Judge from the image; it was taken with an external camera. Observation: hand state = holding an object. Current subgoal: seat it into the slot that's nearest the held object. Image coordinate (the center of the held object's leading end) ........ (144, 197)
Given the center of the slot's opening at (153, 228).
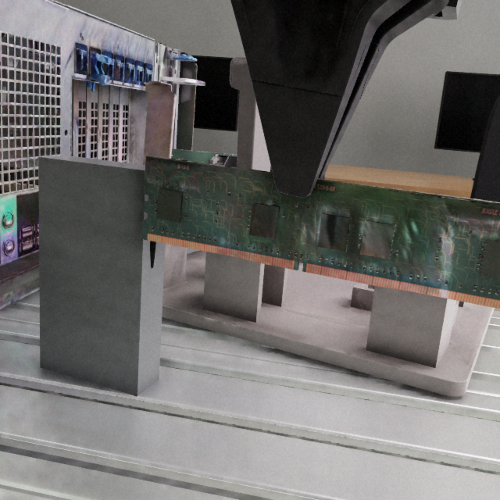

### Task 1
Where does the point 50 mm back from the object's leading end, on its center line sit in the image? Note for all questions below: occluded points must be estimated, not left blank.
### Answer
(274, 219)

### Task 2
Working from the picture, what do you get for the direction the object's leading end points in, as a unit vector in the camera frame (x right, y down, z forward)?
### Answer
[-0.93, -0.17, 0.32]

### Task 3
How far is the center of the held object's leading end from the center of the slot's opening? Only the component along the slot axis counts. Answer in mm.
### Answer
3.5 mm

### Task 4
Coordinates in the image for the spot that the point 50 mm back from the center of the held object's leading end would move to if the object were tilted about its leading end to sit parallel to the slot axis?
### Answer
(272, 216)

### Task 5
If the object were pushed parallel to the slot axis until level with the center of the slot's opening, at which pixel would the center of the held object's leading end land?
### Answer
(136, 196)

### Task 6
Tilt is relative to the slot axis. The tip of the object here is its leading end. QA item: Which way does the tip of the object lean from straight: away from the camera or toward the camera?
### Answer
The tip leans 2° toward the camera.

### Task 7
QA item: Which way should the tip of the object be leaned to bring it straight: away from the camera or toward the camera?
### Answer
The tip should be leaned 2° away from the camera.

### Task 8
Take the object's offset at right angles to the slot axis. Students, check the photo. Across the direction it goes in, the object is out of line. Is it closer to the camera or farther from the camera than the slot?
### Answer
Closer

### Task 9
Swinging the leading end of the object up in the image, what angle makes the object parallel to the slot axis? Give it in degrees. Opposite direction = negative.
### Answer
-1

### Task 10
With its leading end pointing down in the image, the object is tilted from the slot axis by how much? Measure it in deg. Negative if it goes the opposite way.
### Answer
-1
